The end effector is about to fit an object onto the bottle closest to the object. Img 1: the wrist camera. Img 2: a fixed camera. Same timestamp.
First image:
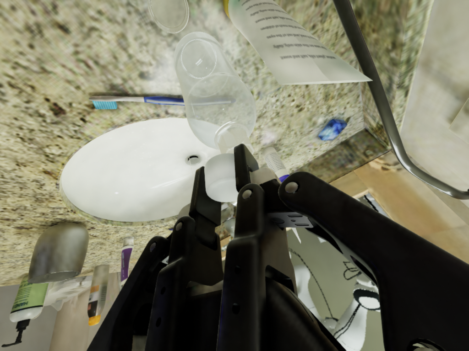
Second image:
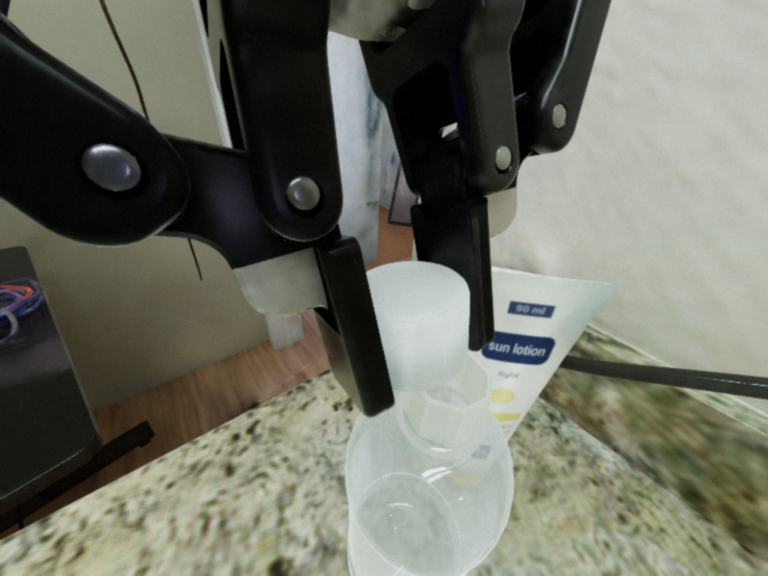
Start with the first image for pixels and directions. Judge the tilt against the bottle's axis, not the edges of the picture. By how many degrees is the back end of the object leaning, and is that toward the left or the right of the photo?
7.4°, toward the left.
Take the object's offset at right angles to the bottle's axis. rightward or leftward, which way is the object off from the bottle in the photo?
leftward
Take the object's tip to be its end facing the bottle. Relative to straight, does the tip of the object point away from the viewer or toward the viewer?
away
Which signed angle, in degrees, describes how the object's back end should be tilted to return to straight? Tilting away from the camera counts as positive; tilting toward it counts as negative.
+6.0°
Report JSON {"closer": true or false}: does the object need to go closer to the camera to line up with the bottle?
{"closer": false}
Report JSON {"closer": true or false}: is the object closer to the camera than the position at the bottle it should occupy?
{"closer": true}
